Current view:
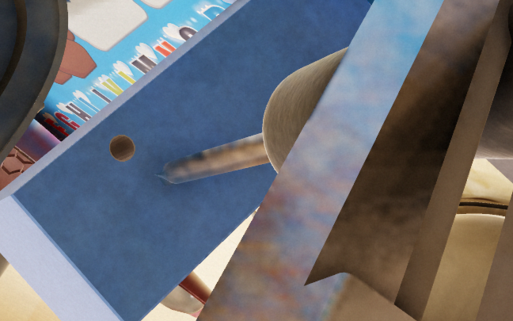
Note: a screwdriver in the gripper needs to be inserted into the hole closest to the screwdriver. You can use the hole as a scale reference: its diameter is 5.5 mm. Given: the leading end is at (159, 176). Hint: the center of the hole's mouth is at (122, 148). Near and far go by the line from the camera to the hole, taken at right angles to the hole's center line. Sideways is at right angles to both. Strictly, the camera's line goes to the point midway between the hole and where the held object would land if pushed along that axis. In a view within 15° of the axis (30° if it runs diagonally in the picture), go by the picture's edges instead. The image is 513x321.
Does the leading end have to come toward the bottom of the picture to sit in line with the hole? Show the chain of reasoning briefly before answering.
Leading end at (159, 176), hole at (122, 148)
Gap along the axis ≈ 16.3 mm
Pushed straight in, it lands at (135, 184)
Its miss has a component of 39.0 px toward the bottom of the picture
Scale that way ≈ 4.53 px/mm
Offset = 39.0 / 4.53 = 8.6 mm
Answer: no

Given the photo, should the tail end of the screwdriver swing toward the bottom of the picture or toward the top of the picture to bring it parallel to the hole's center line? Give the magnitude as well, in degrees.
up, 1 deg

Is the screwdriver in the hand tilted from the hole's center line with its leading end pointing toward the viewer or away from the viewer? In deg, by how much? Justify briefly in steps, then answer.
If it were straight, the screwdriver would be seen about 20° from end-on
It's seen about 18° from end-on
Its tail end leans 20 - 18 = 2° toward the viewer, so its leading end points away from the viewer
Answer: away, 2 deg

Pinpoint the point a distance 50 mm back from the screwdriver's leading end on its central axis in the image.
(253, 151)

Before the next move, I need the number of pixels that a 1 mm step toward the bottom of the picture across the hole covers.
4.5

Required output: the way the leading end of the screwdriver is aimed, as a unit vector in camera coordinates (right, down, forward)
[-0.46, 0.11, 0.88]

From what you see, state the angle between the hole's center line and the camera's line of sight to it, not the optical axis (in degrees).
19 deg

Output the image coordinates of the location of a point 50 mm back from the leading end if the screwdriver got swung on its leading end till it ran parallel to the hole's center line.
(261, 140)
